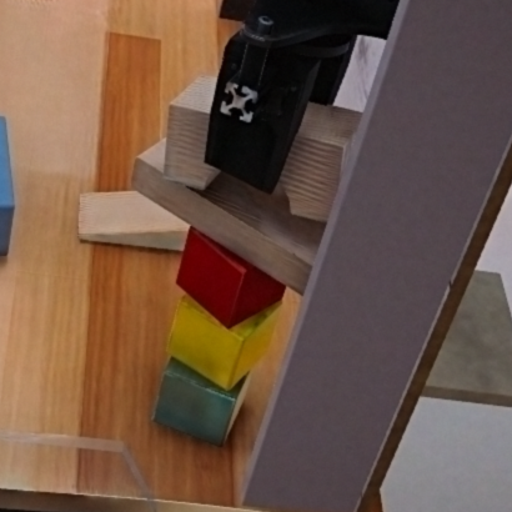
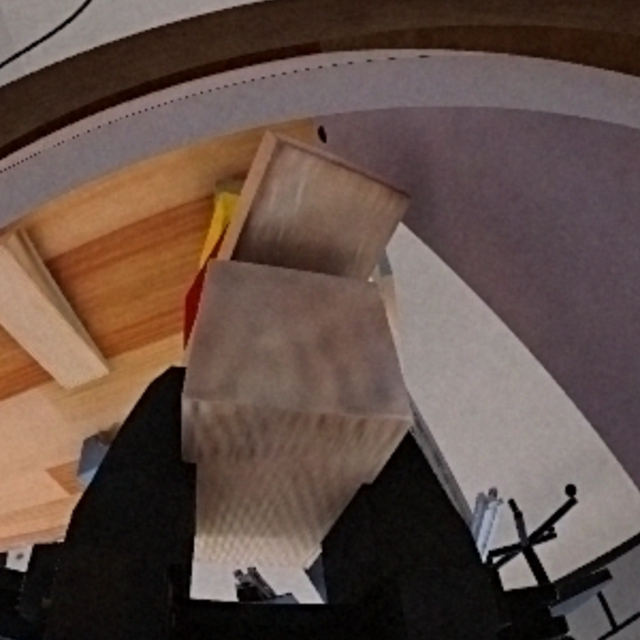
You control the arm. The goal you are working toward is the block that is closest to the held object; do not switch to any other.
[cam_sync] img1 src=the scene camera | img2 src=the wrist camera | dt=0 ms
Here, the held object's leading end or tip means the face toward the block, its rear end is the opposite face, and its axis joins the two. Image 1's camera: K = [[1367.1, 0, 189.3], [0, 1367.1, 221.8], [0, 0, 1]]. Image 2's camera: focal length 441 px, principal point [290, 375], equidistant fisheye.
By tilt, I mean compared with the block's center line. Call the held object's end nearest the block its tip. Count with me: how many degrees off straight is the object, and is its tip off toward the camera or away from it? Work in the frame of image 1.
9 degrees, toward the camera.

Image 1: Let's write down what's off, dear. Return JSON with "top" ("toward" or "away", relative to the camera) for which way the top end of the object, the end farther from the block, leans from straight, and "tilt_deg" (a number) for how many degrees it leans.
{"top": "away", "tilt_deg": 9}

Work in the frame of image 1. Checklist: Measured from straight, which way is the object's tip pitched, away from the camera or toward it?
The tip is pitched 9° toward the camera.

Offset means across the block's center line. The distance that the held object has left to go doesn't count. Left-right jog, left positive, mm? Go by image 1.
-2 mm

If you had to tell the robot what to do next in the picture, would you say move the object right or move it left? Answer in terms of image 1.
I'd say move it right.

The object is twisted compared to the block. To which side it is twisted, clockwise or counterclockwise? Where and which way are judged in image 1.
Counterclockwise

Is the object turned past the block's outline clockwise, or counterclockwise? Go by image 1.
counterclockwise

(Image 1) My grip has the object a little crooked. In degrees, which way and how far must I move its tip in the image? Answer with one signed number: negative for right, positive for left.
8°
